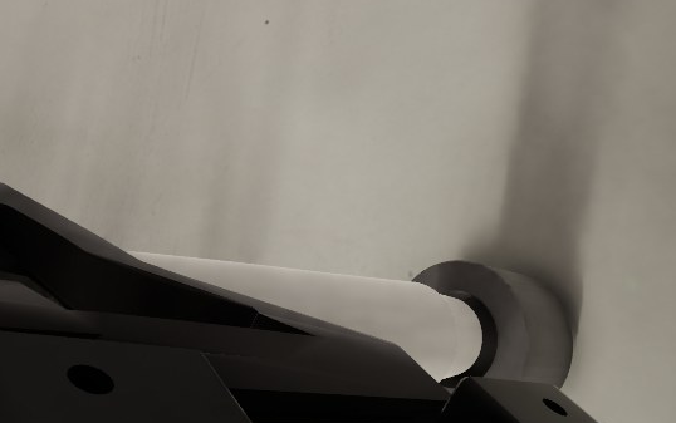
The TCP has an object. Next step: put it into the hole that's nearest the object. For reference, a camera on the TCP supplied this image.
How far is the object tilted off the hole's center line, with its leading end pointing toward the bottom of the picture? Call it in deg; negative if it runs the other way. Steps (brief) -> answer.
Leading end at (448, 336)
30 mm back along its center line: (396, 336)
If it were straight, that would be at (396, 330)
The difference has a component of 6.0 px toward the bottom of the picture
At about 3.6 px/mm, that's 6.0 / 3.6 = 1.7 mm
Its tail end leans asin(1.7 / 30) = 3° that way, so its leading end points toward the top of the picture
So: -3
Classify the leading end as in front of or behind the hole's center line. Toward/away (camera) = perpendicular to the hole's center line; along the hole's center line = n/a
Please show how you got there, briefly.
Leading end at (448, 336), hole at (453, 338)
Gap along the axis ≈ 13.5 mm
Pushed straight in, it lands at (469, 338)
Its miss has a component of 15.9 px toward the viewer
Scale that way ≈ 2.73 px/mm
Offset = 15.9 / 2.73 = 5.8 mm
So: in front
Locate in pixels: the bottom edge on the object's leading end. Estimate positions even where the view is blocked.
(447, 375)
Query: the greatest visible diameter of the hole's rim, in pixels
98
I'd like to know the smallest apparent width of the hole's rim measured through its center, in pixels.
85
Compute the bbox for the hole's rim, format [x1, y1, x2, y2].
[412, 290, 497, 388]
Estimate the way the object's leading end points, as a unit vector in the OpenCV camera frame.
[0.60, 0.13, 0.79]
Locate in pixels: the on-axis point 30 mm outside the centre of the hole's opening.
(404, 334)
